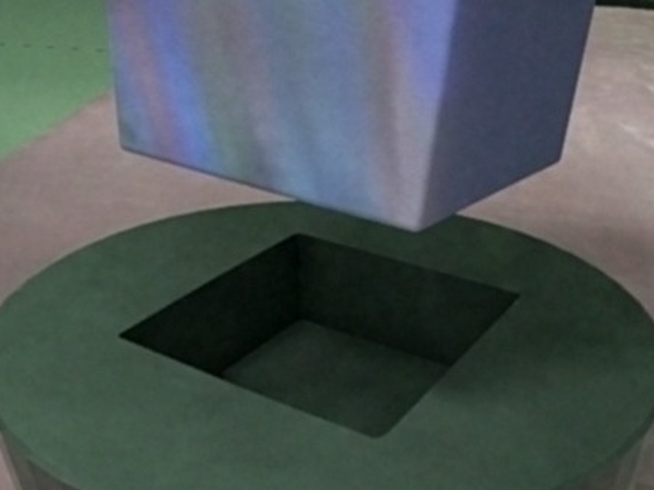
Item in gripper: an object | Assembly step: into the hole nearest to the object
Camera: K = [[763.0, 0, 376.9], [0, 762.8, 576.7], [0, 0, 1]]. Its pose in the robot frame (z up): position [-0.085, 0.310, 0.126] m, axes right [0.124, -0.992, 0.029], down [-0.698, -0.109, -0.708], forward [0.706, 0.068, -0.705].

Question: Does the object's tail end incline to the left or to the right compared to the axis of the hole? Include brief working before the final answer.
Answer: Leading end at (356, 158)
20 mm back along its center line: (363, 41)
If it were straight, that would be at (357, 42)
The difference has a component of 6.2 px to the right
At about 5.27 px/mm, that's 6.2 / 5.27 = 1.2 mm
Its tail end leans asin(1.2 / 20) = 3° that way, so its leading end points to the left
Answer: right

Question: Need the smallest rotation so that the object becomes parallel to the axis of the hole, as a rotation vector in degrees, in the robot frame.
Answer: [-3, -5, 0]

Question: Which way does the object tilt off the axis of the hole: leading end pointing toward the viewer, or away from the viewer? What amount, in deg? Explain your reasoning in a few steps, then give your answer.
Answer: If it were straight, the object would be seen about 74° from end-on
It's seen about 78° from end-on
Its tail end leans 78 - 74 = 4° away from the viewer, so its leading end points toward the viewer
Answer: toward, 4°

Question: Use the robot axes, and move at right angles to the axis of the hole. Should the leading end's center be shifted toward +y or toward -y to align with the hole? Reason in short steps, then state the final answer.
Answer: Move to the right ≈ -5.8 mm, along [0.16, -0.99, 0.00]
Move away from the viewer ≈ 0.1 mm, along [0.99, 0.16, 0.00]
y: -5.8 × -0.99 + 0.1 × 0.16 = 5.8 mm
Answer: +y

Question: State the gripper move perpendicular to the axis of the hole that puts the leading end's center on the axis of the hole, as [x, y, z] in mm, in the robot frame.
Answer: [-0.8, 5.7, 0.0]

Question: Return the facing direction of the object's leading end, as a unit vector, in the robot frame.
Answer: [-0.08, 0.05, -1.00]

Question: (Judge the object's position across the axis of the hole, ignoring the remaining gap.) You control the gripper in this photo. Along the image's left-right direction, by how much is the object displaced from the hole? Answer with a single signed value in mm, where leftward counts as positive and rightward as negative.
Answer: -5.8 mm

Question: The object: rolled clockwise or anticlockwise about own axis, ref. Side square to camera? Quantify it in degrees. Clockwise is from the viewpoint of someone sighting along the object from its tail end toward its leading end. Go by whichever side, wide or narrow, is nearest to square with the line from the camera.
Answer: clockwise, 31°

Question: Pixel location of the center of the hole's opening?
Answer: (330, 315)

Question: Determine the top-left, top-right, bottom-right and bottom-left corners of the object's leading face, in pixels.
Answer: (103, 150), (316, 110), (571, 165), (418, 235)

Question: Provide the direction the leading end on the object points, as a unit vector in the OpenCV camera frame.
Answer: [-0.09, 0.76, 0.65]

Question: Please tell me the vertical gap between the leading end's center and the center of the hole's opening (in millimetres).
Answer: 34.5 mm

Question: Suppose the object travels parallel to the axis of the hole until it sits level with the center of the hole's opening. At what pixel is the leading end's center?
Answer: (354, 316)

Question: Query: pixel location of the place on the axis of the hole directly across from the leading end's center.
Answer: (328, 157)

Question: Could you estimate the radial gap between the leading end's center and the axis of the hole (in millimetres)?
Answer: 5.8 mm
